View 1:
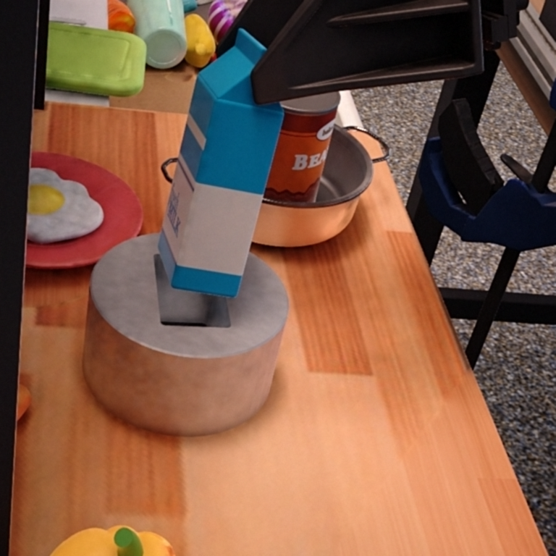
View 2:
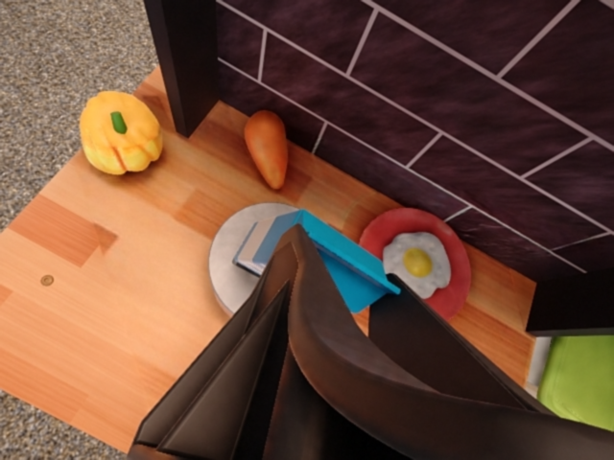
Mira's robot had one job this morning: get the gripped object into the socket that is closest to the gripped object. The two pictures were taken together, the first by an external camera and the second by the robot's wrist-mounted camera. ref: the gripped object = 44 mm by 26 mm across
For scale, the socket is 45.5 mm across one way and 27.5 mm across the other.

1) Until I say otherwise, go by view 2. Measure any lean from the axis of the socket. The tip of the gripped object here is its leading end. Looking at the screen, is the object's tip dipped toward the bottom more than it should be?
No

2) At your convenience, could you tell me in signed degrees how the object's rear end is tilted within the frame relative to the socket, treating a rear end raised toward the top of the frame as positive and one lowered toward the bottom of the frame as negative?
-13°

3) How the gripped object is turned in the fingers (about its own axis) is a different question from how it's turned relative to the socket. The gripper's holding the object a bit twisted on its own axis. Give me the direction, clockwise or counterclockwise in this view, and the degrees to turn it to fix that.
Counterclockwise, 5°

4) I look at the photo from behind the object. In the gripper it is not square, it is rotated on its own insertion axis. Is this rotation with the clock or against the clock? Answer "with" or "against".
with

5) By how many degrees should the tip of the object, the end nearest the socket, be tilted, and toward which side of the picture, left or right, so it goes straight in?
11° to the right
